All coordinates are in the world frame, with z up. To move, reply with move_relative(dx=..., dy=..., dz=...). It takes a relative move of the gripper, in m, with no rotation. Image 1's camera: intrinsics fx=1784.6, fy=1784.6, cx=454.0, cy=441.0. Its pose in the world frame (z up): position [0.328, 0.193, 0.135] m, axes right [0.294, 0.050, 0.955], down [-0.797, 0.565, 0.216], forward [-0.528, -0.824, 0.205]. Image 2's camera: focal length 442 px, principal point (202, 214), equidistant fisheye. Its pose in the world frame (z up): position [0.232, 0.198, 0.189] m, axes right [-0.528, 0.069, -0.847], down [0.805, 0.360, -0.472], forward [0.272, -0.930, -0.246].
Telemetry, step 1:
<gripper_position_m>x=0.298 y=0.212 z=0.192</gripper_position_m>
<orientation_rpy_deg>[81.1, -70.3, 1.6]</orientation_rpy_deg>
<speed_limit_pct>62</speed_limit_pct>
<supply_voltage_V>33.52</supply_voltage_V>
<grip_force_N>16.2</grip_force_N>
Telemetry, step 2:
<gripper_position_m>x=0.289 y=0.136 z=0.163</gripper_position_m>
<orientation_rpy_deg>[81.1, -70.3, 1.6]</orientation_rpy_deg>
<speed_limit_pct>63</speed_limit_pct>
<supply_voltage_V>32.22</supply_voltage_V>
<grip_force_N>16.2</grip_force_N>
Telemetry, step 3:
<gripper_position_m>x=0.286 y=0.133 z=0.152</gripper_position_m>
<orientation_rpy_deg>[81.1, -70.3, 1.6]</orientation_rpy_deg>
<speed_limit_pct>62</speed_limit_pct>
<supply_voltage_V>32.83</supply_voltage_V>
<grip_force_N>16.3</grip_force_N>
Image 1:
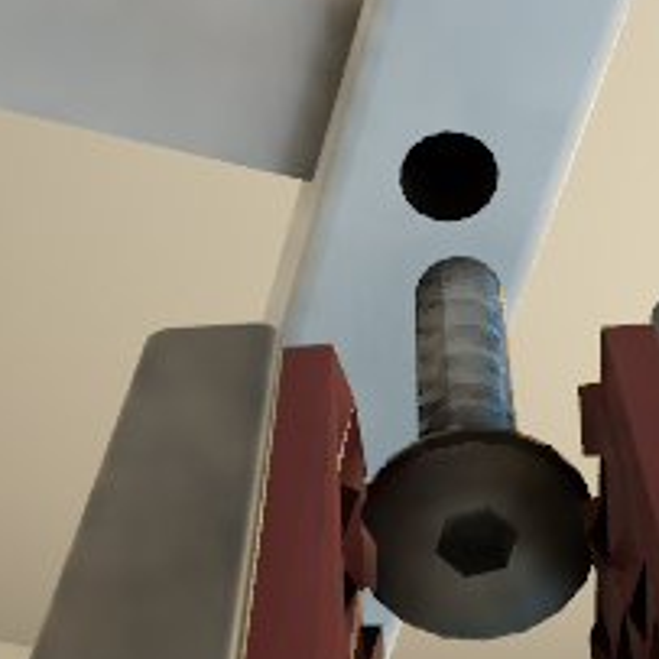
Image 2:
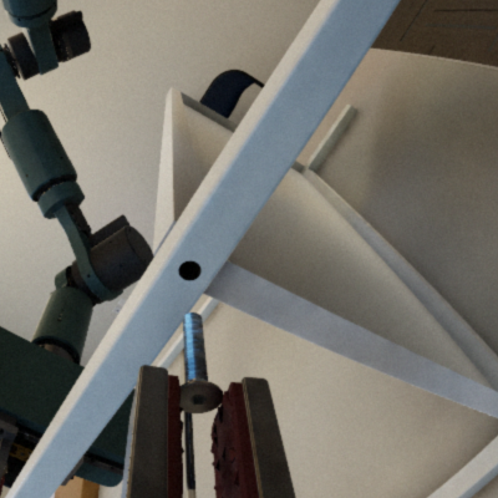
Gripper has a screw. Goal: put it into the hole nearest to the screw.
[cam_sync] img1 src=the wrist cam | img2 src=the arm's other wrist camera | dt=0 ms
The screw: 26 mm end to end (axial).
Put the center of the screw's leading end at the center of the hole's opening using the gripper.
move_relative(dx=-0.002, dy=-0.020, dz=0.001)

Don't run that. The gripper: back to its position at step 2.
move_relative(dx=0.003, dy=0.003, dz=0.011)

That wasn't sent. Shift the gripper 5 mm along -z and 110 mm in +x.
move_relative(dx=0.110, dy=0.000, dz=-0.005)
